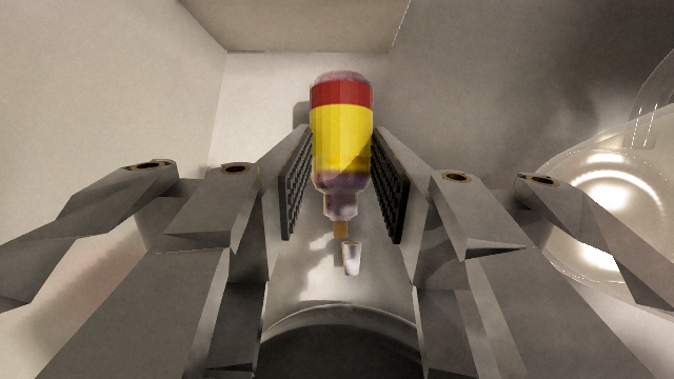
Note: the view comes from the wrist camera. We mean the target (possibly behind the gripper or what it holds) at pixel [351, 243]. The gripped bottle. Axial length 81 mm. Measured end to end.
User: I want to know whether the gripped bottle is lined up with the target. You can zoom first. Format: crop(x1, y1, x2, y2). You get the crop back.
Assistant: crop(280, 160, 390, 270)
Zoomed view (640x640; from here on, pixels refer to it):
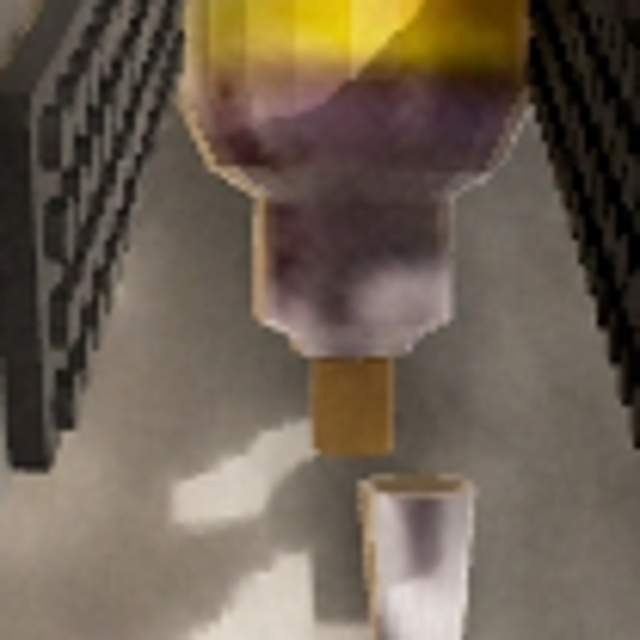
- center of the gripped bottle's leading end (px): [352, 447]
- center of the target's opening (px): [417, 485]
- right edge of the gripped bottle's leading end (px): [394, 448]
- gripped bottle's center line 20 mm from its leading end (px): [353, 224]
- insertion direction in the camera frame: [0.00, 1.00, -0.01]
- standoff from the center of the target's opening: 4 mm
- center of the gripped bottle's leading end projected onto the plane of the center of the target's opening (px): [352, 491]
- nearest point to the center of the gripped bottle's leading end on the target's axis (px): [417, 442]

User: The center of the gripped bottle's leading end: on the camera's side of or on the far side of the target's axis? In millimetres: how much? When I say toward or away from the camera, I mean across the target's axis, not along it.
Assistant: Can't tell exactly from this view: probably between 9 mm to the camera's side and 3 mm to the far side. A closer look or another angle would help.

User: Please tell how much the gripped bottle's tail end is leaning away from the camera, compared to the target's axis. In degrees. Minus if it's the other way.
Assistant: -1

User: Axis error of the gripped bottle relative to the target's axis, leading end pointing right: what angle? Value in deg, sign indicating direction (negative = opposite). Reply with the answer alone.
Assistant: 0

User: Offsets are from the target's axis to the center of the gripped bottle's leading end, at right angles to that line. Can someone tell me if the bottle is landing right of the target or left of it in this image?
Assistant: It's landing left of it.
